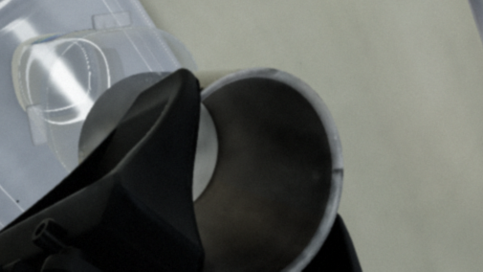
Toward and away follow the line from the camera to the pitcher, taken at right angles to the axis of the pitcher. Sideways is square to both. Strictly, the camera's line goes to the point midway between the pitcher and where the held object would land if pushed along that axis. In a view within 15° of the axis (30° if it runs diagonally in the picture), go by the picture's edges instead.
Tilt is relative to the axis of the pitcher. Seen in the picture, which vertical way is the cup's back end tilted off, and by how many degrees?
Up, 6°
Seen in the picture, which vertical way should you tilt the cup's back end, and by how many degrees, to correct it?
Down, 6°
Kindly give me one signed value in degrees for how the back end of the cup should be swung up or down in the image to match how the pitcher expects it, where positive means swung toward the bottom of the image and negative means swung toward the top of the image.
+6°
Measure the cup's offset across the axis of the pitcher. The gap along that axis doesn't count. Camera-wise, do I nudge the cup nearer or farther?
nearer
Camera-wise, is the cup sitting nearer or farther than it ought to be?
farther
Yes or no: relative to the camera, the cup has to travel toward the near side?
Yes
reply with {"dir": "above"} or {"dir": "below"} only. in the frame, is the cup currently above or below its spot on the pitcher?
{"dir": "below"}
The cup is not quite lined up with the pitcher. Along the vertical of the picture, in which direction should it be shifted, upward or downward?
Upward
